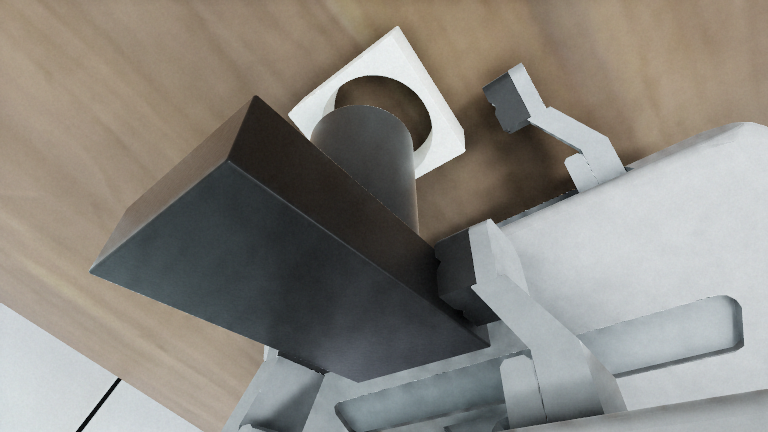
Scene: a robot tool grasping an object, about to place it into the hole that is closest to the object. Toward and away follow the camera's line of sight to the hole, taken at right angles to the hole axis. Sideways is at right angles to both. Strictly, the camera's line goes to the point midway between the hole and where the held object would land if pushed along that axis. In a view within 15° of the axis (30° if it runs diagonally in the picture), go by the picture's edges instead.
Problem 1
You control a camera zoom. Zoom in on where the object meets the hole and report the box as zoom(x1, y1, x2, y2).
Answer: zoom(70, 0, 490, 420)
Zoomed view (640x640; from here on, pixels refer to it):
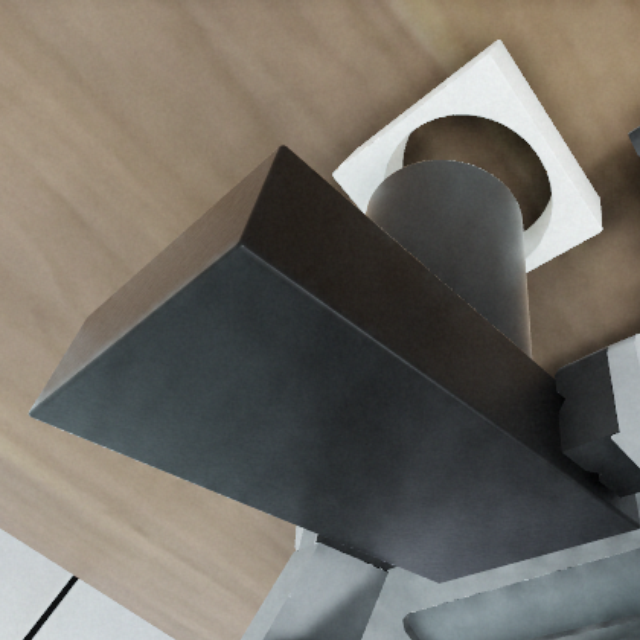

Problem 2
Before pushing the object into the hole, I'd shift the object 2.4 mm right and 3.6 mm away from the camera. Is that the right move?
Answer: Not yet. That move goes the wrong way. Tilt the object's tail end 12.3° left and 9.9° towards the camera, pivoting on its leading end. Shift the object 2.4 mm right and 3.6 mm towards the camera. Then slide it straight in.
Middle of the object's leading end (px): [444, 227]
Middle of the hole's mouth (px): [466, 202]
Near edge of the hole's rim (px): [500, 123]
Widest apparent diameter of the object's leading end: 157 px
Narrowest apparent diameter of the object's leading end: 124 px
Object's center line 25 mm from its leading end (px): [439, 305]
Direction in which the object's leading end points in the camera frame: [0.01, -0.75, 0.66]
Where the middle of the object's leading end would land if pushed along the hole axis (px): [451, 211]
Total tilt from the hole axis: 15.7°
